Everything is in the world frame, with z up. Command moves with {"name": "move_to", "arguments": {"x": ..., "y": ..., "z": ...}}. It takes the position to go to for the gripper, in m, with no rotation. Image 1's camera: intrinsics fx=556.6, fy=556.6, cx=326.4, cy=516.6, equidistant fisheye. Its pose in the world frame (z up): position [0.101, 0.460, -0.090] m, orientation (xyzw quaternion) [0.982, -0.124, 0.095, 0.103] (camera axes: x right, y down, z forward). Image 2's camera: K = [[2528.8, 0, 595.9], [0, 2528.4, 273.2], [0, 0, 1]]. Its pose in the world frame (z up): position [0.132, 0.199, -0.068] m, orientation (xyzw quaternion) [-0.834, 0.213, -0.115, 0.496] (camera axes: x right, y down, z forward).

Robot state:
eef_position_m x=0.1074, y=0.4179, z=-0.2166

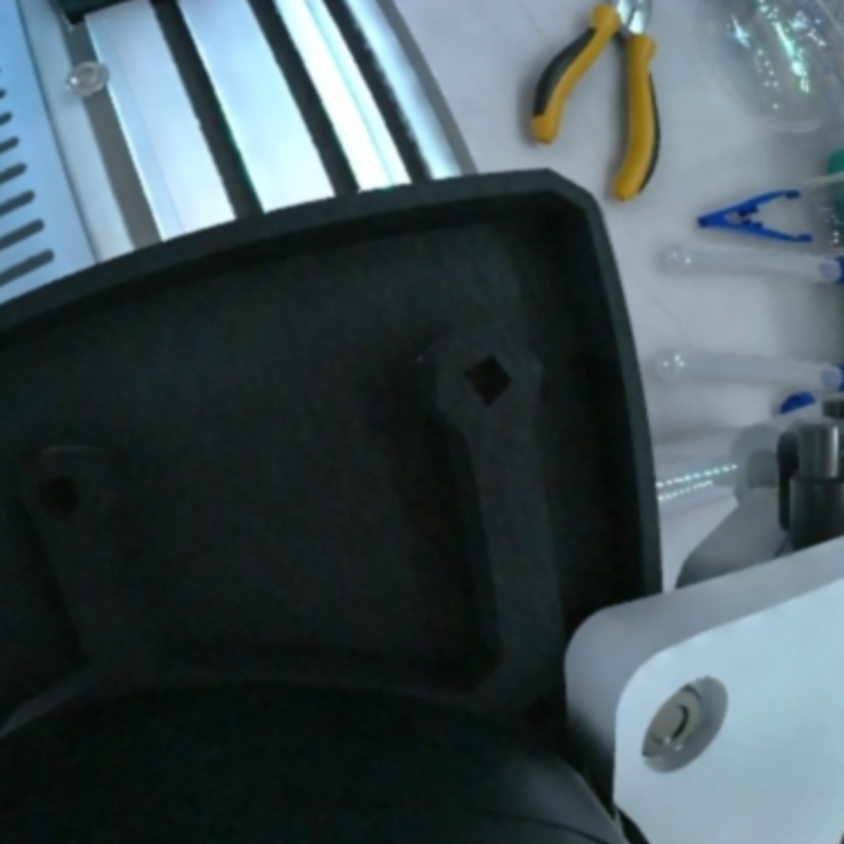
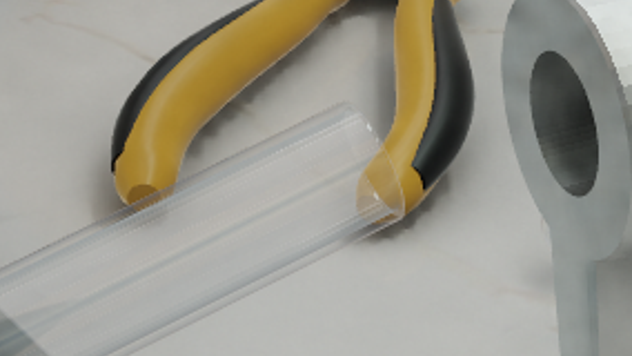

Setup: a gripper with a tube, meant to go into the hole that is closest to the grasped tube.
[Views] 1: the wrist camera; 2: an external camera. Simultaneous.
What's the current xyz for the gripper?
x=0.1074, y=0.4179, z=-0.2166

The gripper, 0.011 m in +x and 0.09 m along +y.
{"name": "move_to", "arguments": {"x": 0.1184, "y": 0.5079, "z": -0.2166}}
